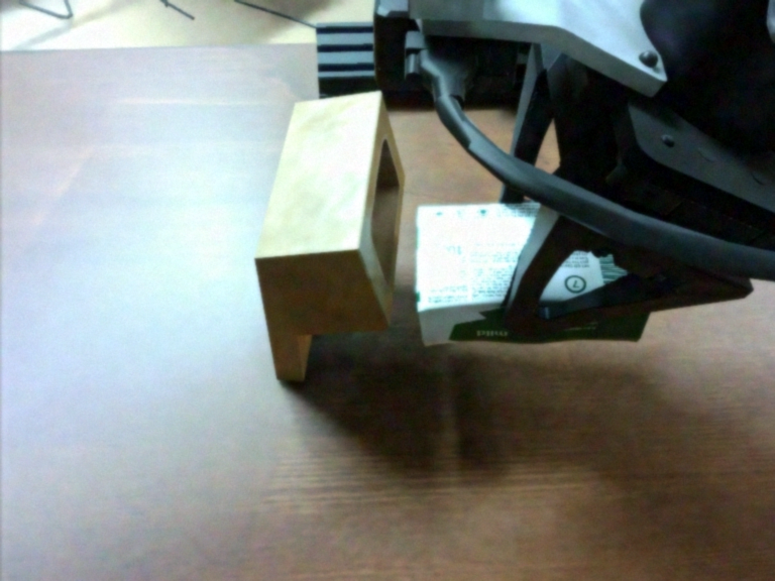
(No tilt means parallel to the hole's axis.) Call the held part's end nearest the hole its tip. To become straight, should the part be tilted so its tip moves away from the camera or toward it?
It should be tilted so its tip moves away from the camera.
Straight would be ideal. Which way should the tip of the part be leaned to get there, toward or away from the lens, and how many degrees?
Away from the lens, 9°
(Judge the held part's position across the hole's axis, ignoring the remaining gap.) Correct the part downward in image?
No
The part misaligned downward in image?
Yes
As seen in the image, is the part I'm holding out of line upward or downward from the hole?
downward
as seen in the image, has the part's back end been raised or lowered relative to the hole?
it's been lowered.
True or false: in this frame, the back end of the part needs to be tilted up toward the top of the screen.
True
